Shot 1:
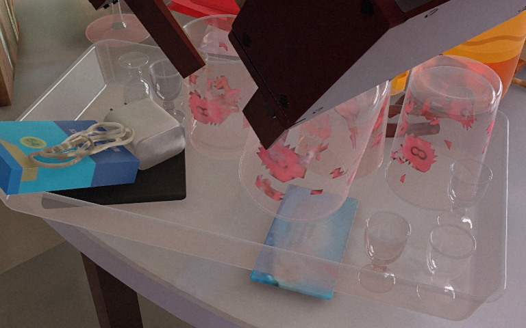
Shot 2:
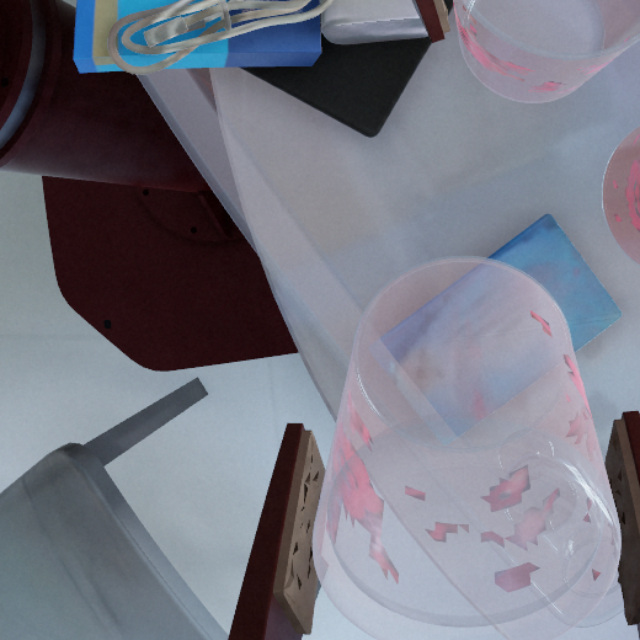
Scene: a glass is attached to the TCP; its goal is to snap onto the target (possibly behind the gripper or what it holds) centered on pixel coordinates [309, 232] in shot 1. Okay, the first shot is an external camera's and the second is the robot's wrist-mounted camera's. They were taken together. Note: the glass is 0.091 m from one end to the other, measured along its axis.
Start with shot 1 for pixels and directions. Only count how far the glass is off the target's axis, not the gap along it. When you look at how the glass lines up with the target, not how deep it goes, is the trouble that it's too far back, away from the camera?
No
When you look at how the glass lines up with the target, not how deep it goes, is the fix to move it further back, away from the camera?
Yes
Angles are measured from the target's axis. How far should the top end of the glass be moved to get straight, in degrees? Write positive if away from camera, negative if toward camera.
+10.9°
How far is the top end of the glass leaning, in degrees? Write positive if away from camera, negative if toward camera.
-10.9°
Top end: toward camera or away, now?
toward
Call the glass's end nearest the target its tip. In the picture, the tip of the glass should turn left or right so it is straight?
right
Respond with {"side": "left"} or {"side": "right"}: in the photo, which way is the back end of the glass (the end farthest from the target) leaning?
{"side": "right"}
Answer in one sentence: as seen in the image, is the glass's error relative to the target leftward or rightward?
Its error is leftward.
